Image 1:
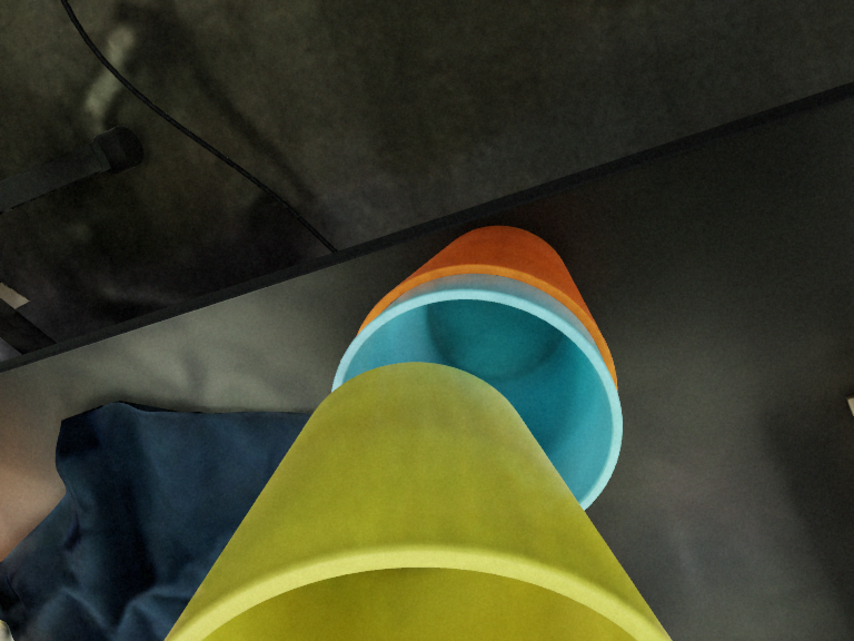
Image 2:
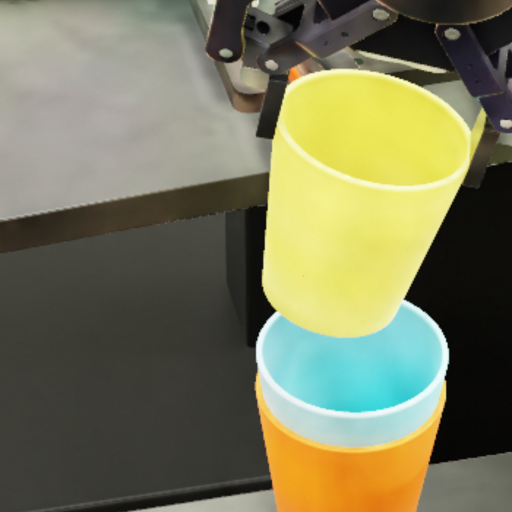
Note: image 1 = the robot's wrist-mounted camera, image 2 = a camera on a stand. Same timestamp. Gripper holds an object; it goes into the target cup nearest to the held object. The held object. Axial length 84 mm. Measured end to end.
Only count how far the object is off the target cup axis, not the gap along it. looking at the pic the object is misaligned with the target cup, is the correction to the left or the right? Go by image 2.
to the right

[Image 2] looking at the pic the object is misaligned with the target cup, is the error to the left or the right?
to the left

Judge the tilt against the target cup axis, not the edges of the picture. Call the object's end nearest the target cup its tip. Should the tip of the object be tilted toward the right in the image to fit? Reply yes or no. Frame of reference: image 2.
yes

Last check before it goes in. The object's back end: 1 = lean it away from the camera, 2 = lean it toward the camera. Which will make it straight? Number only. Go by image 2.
2

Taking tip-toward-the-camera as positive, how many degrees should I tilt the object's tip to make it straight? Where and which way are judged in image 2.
-3 degrees

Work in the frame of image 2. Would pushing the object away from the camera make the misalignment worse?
Yes

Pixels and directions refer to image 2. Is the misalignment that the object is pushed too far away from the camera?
Yes
